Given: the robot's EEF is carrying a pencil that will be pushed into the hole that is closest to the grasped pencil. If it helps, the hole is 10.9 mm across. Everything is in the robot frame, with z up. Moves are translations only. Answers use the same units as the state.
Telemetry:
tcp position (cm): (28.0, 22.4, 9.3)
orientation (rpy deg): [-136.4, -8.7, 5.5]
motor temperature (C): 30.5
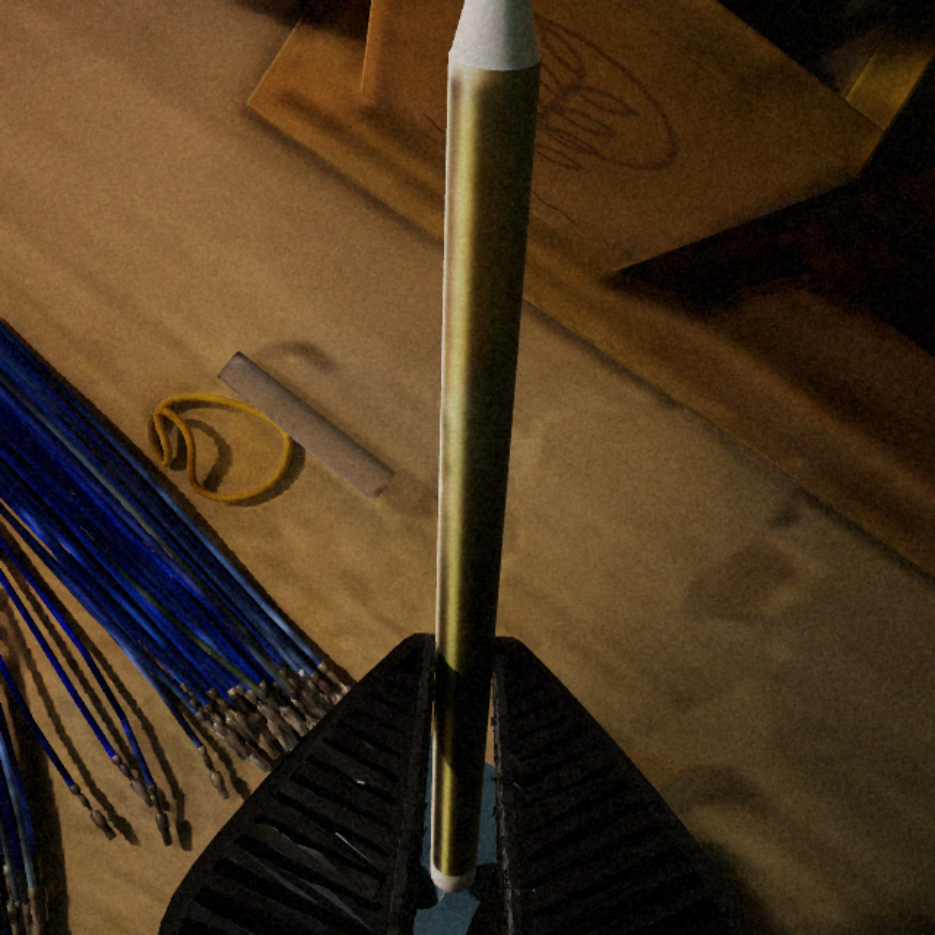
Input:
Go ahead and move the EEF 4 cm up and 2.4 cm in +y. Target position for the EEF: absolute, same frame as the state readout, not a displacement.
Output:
(28.0, 24.8, 13.3)
